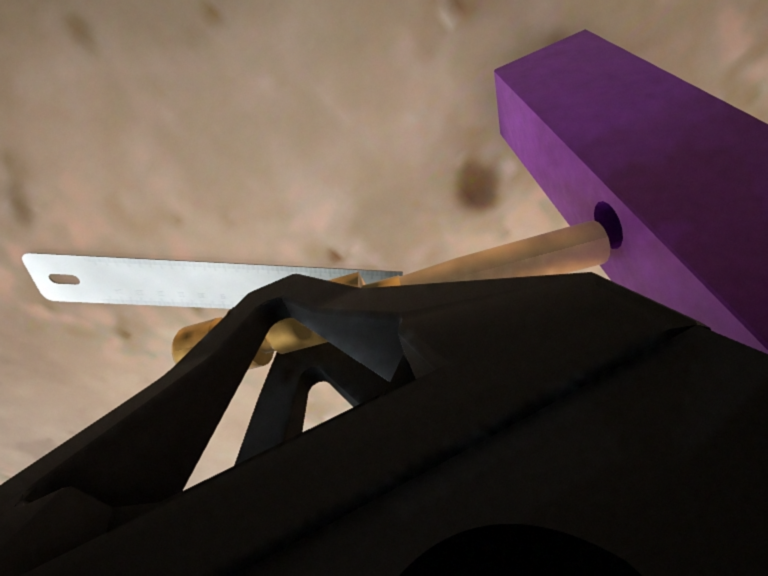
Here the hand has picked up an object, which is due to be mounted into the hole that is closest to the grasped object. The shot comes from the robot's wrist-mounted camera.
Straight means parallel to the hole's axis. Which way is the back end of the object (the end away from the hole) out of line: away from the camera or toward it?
Toward it
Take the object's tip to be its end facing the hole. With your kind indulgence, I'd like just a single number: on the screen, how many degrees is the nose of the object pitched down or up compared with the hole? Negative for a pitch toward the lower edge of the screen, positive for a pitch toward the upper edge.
-3°
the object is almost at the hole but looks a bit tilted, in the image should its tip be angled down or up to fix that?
its tip should be angled up.
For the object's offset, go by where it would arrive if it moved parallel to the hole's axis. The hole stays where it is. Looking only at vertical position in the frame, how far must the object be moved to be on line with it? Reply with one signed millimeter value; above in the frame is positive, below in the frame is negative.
+2.9 mm
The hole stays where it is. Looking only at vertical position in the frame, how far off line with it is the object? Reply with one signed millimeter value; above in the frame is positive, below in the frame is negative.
-2.9 mm
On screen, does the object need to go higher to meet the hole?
Yes
